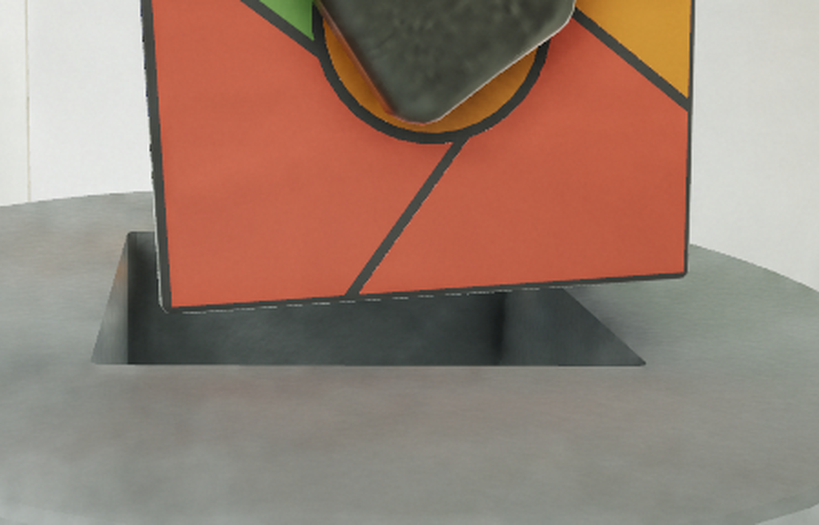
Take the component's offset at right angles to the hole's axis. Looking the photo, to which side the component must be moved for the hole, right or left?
Left
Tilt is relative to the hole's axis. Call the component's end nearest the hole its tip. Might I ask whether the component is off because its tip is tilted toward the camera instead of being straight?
Yes
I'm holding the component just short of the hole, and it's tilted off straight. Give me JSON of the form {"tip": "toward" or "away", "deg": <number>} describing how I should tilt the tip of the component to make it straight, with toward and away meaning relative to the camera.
{"tip": "away", "deg": 3}
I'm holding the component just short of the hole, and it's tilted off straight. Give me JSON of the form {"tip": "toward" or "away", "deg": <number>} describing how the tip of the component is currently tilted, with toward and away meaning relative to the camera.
{"tip": "toward", "deg": 3}
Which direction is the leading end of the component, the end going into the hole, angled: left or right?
right
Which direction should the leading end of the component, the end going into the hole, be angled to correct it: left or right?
left
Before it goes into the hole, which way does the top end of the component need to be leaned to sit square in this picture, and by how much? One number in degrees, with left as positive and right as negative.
-5°
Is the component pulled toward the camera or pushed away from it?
pushed
